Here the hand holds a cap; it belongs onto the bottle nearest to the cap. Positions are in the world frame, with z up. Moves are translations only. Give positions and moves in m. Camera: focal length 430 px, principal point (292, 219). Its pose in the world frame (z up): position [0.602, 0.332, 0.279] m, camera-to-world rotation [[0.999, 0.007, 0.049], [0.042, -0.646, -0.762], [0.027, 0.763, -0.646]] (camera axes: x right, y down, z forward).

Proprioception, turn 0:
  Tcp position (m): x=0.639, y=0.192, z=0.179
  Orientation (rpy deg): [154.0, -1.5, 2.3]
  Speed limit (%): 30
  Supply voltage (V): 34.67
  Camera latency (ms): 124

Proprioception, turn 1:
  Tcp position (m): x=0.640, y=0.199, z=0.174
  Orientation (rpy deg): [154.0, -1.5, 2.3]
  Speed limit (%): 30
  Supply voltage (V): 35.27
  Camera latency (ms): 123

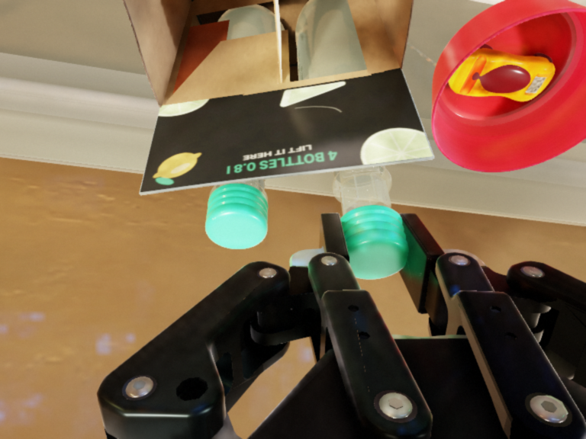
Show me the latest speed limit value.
30%

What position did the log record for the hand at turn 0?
x=0.639, y=0.192, z=0.179

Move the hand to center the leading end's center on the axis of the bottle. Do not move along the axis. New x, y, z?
x=0.641, y=0.196, z=0.174
